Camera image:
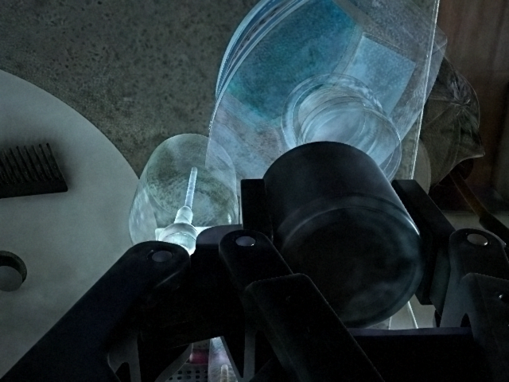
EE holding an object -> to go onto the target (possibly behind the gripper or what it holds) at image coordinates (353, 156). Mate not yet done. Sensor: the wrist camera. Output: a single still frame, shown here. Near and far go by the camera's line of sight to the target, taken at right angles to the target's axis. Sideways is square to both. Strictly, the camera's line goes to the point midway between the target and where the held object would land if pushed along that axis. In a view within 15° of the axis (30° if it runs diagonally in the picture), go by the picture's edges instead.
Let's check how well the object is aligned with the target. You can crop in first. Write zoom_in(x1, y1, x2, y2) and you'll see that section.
zoom_in(150, 60, 420, 330)
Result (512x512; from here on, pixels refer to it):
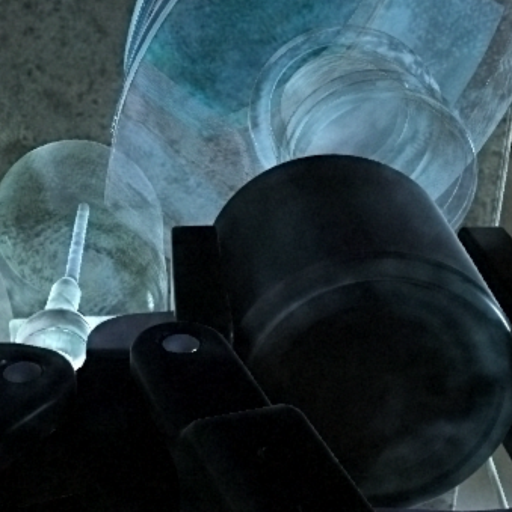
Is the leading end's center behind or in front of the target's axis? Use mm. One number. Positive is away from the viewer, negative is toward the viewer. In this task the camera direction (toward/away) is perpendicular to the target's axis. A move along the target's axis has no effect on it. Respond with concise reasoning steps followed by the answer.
Leading end at (327, 269), target at (385, 182)
Gap along the axis ≈ 18.8 mm
Pushed straight on, it lands at (311, 228)
Its miss has a component of 9.0 px away from the viewer
Scale that way ≈ 4.96 px/mm
Offset = 9.0 / 4.96 = 1.8 mm
Final answer: 1.8
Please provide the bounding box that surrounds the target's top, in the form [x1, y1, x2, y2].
[291, 91, 478, 267]
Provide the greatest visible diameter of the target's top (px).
191 px
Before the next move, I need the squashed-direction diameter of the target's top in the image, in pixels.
171 px
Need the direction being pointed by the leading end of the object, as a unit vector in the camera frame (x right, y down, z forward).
[-0.04, -0.38, 0.92]
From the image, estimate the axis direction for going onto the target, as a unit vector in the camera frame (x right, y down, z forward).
[-0.04, -0.39, 0.92]
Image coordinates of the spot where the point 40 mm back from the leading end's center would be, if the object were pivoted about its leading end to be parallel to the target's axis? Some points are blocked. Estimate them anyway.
(373, 388)
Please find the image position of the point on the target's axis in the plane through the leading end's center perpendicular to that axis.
(408, 219)
